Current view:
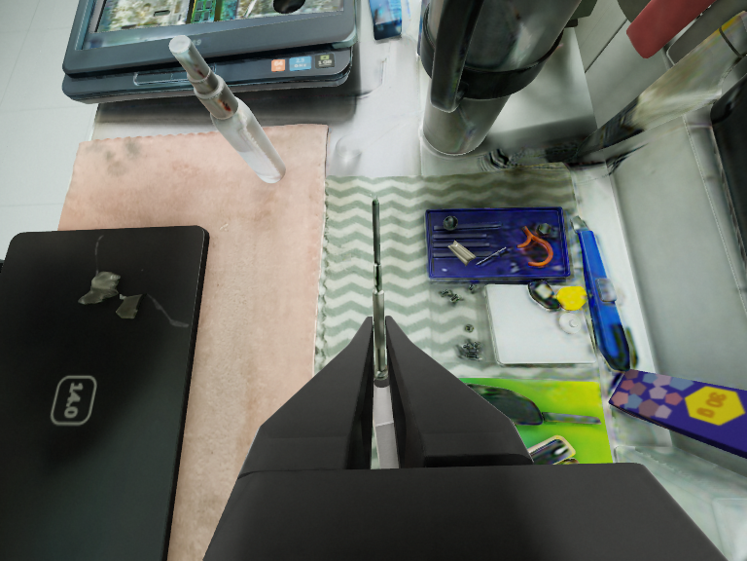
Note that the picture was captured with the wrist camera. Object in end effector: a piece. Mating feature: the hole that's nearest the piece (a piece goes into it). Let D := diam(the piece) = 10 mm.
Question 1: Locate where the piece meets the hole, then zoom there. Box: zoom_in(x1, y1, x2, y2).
zoom_in(300, 280, 420, 400)
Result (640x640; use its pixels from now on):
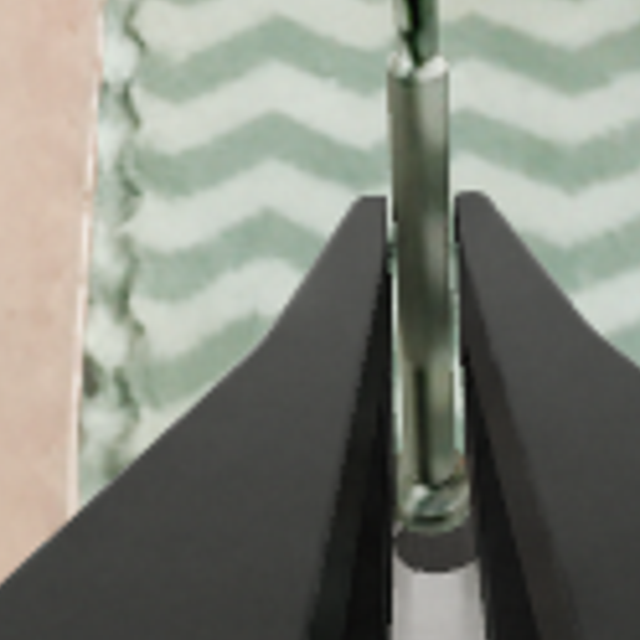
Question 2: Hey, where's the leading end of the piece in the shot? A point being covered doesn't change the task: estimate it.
(430, 500)
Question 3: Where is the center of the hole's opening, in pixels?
(441, 541)
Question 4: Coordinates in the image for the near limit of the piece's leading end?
(434, 539)
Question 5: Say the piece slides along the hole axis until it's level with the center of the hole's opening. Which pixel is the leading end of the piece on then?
(438, 564)
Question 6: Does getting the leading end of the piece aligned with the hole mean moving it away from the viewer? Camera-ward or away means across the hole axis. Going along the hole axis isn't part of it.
Yes
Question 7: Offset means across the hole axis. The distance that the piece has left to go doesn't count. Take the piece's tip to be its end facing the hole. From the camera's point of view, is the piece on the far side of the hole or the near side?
The near side
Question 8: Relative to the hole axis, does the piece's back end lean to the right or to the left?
Right
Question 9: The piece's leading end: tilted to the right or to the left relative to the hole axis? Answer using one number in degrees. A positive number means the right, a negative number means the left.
-4
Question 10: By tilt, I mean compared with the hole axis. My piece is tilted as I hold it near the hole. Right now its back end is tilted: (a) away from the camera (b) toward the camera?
b
